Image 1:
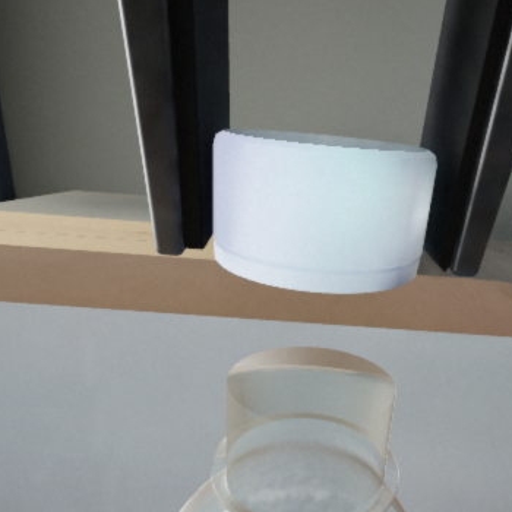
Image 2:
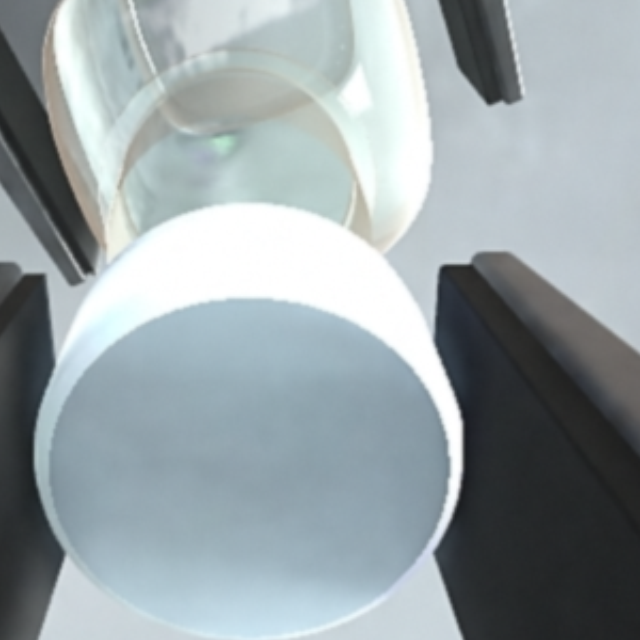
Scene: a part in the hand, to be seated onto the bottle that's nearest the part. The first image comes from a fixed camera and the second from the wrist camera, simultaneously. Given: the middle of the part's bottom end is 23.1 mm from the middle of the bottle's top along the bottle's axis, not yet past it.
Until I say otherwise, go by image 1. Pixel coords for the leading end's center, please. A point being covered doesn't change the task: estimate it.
(316, 257)
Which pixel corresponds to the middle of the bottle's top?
(311, 379)
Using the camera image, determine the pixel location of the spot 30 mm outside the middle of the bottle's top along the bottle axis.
(323, 224)
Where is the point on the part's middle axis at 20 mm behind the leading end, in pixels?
(326, 142)
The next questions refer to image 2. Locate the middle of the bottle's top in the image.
(239, 250)
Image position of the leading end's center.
(248, 377)
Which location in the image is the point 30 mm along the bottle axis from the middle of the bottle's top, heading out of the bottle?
(242, 371)
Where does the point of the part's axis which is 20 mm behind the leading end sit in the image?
(248, 481)
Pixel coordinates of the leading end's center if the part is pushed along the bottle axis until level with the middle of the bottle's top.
(245, 284)
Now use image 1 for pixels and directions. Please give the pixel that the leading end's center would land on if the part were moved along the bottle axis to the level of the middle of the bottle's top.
(308, 369)
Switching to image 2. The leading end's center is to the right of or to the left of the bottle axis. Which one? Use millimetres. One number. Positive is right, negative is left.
+0.5
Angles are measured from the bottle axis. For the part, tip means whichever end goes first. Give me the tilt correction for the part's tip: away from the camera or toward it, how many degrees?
Toward the camera, 4°
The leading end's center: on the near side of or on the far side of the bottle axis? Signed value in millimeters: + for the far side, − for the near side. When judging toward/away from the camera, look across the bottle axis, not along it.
+4.7
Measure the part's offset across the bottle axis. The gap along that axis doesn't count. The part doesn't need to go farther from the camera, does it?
No, it doesn't.
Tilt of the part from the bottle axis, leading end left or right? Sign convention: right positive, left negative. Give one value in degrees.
+1
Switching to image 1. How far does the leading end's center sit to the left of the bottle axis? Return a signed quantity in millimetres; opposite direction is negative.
+0.8
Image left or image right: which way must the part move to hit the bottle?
Image right
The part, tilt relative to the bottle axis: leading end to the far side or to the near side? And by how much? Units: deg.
Far side, 4 degrees
